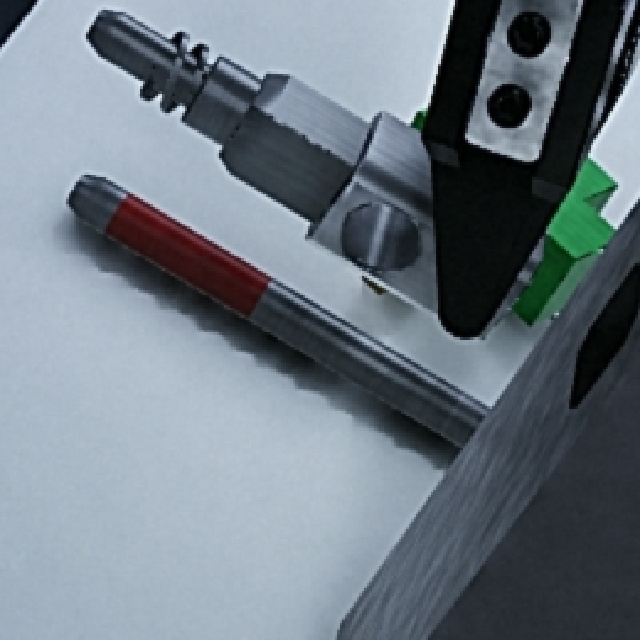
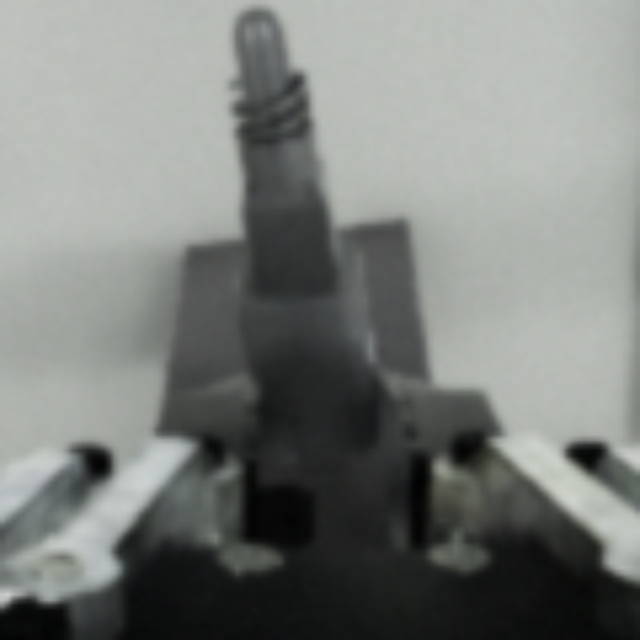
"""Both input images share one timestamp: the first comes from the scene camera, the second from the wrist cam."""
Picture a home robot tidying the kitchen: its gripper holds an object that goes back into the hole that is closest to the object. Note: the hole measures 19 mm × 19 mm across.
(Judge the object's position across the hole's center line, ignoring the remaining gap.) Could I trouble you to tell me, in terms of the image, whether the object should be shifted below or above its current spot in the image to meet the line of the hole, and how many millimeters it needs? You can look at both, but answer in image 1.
Below, 1.0 mm
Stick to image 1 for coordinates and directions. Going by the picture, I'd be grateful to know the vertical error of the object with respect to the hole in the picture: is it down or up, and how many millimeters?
Up, 1.0 mm
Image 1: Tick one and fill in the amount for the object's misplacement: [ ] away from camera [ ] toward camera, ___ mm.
Away from camera, 14.2 mm
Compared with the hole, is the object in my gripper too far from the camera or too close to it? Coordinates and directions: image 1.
It's too far from the camera.
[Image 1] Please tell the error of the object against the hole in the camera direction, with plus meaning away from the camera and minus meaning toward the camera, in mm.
+14.2 mm
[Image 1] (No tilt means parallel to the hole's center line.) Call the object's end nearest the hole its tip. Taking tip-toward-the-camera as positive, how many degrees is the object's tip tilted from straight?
-3 degrees
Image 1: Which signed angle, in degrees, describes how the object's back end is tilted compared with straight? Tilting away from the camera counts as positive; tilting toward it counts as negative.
-3°
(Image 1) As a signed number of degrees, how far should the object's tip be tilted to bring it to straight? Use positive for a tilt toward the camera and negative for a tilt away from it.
+3°
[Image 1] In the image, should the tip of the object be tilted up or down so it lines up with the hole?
up
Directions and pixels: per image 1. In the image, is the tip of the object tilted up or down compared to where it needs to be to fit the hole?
down
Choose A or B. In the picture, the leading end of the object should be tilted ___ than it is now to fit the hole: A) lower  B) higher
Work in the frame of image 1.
B
